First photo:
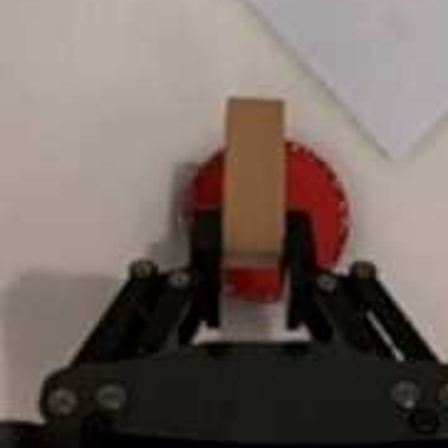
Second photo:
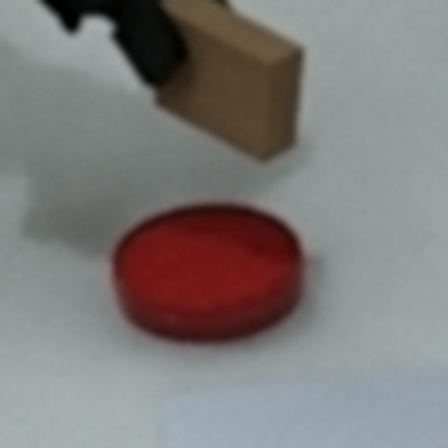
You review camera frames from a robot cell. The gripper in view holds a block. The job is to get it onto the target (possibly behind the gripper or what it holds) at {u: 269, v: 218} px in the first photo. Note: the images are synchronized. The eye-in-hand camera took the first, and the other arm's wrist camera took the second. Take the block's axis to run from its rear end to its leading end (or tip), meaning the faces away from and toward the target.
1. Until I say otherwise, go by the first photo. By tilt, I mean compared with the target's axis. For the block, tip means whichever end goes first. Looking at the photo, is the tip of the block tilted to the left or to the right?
To the right.

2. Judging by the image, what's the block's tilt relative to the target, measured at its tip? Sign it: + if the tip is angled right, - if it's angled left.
5°

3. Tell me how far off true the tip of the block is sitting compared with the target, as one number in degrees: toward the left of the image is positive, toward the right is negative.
-5°

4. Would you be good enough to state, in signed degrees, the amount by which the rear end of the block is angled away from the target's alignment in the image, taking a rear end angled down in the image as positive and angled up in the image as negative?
-8°

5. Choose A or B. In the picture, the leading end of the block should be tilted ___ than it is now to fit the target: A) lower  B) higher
B

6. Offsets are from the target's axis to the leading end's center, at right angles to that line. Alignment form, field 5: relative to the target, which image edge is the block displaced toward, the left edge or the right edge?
Left edge

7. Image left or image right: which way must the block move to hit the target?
Image right

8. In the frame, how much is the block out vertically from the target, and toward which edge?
2.9 mm, toward the top edge

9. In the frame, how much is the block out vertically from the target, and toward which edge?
2.9 mm, toward the top edge
